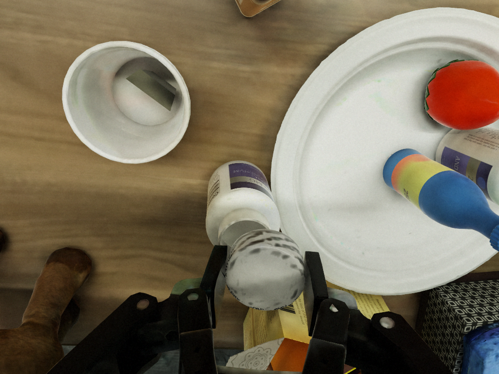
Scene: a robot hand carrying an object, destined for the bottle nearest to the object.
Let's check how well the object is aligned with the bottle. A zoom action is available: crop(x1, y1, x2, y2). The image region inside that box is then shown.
crop(180, 180, 330, 330)
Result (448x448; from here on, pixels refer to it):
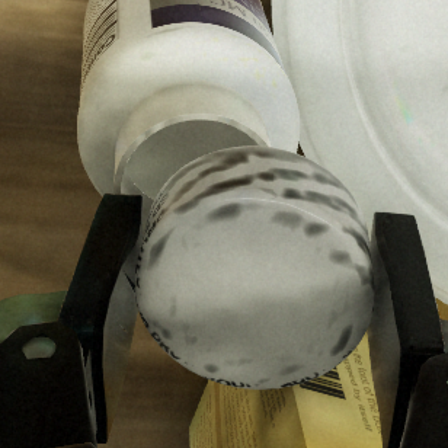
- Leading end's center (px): (256, 236)
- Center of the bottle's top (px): (197, 188)
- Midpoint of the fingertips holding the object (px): (255, 242)
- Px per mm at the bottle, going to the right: 5.4
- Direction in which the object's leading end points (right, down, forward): [0.09, -0.38, 0.92]
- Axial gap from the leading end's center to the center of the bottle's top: 12.5 mm
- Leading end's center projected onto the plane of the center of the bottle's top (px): (248, 199)
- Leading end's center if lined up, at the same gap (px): (202, 225)
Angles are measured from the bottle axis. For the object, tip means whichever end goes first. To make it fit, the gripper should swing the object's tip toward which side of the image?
Left
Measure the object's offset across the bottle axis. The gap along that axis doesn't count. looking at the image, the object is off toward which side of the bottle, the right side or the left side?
the right side
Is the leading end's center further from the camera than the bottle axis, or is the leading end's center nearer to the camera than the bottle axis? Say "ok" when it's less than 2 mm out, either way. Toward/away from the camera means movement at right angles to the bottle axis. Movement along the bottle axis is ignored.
Further
